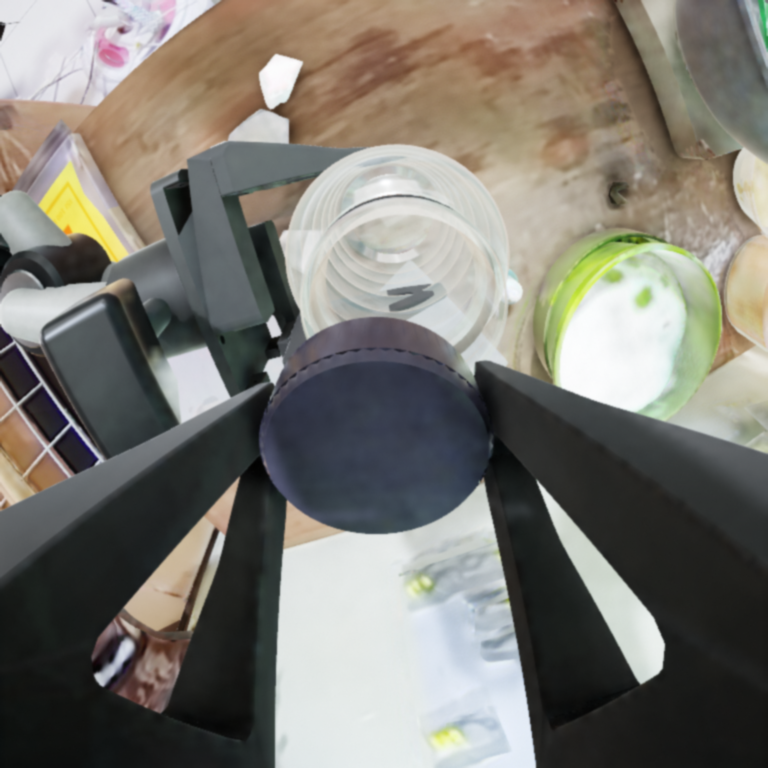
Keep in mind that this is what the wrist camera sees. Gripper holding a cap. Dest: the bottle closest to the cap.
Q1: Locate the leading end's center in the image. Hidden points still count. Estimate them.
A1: (376,414)
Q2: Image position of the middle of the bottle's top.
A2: (404,311)
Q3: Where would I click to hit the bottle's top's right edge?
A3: (508,312)
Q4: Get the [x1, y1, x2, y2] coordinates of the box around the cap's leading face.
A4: [274, 316, 477, 488]
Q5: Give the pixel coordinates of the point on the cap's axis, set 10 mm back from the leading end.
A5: (376,447)
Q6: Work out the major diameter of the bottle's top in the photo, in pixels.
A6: 209 px
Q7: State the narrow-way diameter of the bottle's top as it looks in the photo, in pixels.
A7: 195 px
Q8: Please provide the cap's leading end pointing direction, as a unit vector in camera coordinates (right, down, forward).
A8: [-0.02, -0.49, 0.87]
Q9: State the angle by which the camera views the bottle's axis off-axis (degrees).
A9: 19°
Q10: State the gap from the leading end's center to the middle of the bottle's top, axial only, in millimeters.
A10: 3.0 mm
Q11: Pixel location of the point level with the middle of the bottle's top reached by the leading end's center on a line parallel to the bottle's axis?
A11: (376,405)
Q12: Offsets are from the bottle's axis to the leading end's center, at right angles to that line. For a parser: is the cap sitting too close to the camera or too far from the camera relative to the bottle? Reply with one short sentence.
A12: It is too far from the camera.
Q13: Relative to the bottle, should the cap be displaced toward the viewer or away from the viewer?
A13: Toward the viewer
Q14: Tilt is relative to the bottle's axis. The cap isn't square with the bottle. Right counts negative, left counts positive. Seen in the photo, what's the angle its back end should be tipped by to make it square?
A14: 2°
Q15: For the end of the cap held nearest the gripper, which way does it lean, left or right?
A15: right
